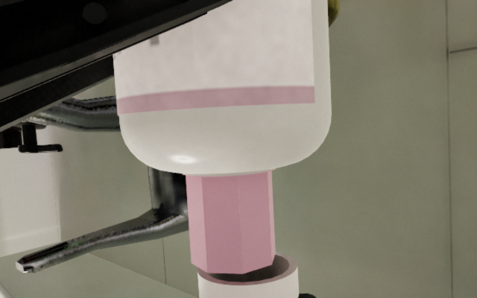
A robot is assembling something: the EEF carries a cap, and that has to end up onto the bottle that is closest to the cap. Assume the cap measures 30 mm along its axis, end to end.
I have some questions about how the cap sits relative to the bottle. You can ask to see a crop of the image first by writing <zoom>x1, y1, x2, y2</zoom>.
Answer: <zoom>130, 108, 320, 298</zoom>
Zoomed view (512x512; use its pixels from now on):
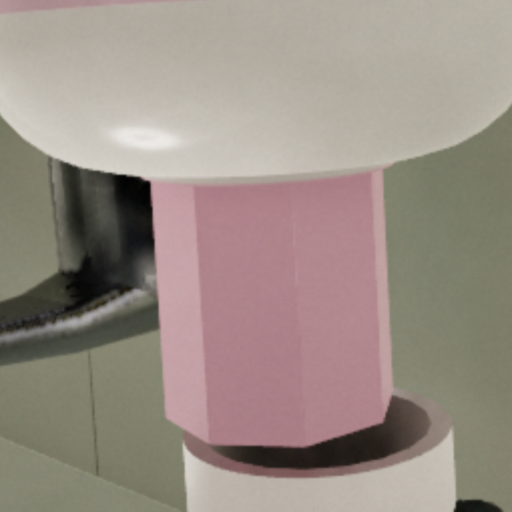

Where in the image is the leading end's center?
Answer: [316, 424]

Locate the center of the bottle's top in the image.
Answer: [282, 404]

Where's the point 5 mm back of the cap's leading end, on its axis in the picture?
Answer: [320, 480]

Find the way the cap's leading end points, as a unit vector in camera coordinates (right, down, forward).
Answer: [-0.06, -1.00, -0.05]

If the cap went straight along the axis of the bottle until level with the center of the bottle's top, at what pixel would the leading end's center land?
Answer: [313, 372]

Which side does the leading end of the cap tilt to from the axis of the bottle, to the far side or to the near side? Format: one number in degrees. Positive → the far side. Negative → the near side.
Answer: 1.2

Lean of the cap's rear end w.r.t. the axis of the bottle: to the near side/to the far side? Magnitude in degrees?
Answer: Near side, 1.2 degrees

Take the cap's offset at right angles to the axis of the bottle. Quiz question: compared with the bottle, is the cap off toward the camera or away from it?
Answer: Away from it

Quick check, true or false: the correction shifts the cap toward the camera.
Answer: True

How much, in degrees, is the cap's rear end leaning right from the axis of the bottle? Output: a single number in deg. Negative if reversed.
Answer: 0.2
